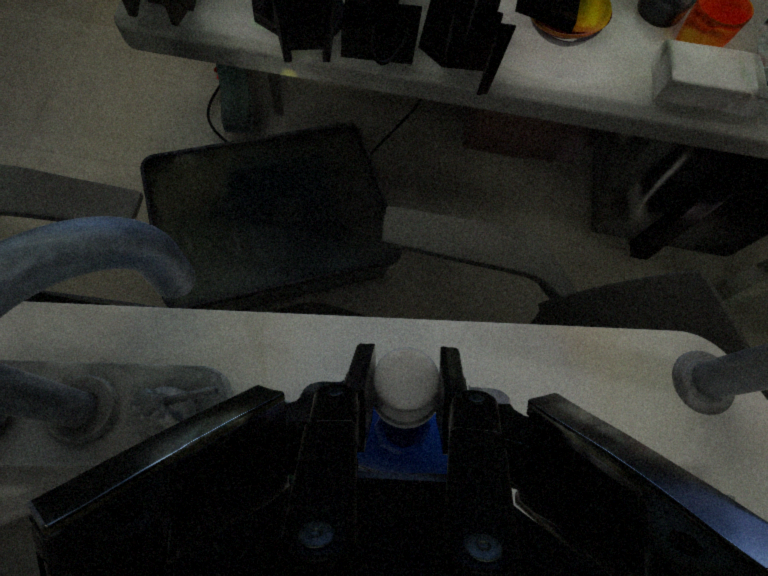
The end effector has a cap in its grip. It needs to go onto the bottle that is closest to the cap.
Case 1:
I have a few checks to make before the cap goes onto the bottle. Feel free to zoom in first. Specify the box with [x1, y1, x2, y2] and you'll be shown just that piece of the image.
[320, 300, 510, 490]
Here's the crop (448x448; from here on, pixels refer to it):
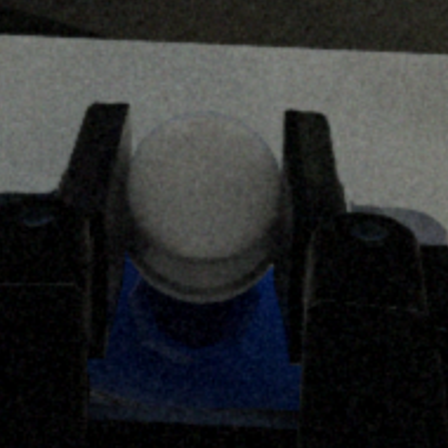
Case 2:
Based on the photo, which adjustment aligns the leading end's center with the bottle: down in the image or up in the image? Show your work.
Leading end at [202, 219], bottle at [198, 294]
Gap along the axis ≈ 12.1 mm
Pushed straight on, it lands at [191, 230]
Its miss has a component of 63.9 px up in the image
Scale that way ≈ 6.28 px/mm
Offset = 63.9 / 6.28 = 10.2 mm
So: down
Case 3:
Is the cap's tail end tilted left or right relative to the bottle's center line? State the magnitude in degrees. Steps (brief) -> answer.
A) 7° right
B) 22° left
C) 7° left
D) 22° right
Leading end at [202, 219]
20 mm back along its center line: [203, 189]
If it were straight, that would be at [222, 197]
The difference has a component of 18.5 px left
At about 7.13 px/mm, that's 18.5 / 7.13 = 2.6 mm
Its tail end leans asin(2.6 / 20) = 7° that way, so its leading end points right
So: C
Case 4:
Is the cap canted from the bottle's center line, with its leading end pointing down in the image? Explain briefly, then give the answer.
Leading end at [202, 219]
20 mm back along its center line: [203, 189]
If it were straight, that would be at [222, 197]
The difference has a component of 8.4 px up in the image
At about 7.22 px/mm, that's 8.4 / 7.22 = 1.2 mm
Its tail end leans asin(1.2 / 20) = 3° that way, so its leading end points down in the image
So: yes
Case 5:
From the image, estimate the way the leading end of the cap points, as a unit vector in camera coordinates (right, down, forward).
[0.03, 0.40, 0.91]
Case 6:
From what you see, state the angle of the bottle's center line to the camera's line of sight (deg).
9
